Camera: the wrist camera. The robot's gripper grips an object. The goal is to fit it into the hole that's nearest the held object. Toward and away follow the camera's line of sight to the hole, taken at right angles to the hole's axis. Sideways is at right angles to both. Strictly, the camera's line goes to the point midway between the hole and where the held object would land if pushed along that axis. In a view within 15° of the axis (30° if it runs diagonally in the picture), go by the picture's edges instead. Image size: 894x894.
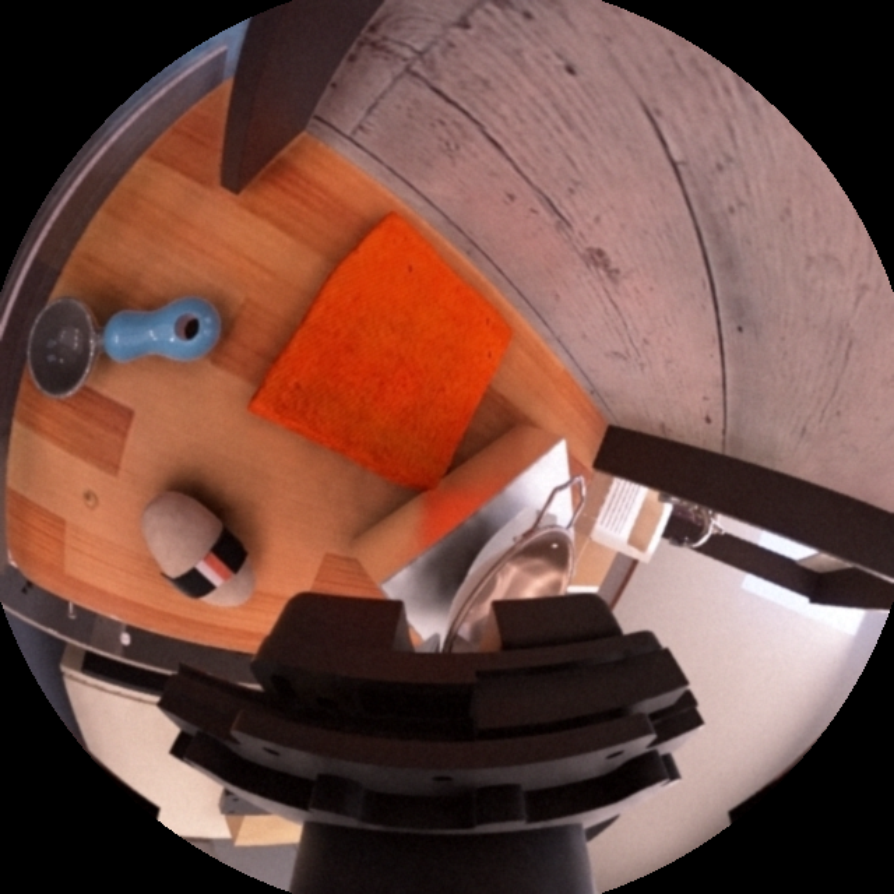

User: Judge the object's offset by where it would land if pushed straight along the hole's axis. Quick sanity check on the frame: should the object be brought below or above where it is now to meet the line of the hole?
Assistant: Above
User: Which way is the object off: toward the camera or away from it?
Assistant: Toward the camera, 24.8 mm.
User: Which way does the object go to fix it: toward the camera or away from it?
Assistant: Away from the camera, 24.8 mm.
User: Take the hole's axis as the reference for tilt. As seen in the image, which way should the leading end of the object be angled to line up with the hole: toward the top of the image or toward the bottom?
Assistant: top
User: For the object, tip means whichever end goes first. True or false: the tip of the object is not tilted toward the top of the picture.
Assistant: True
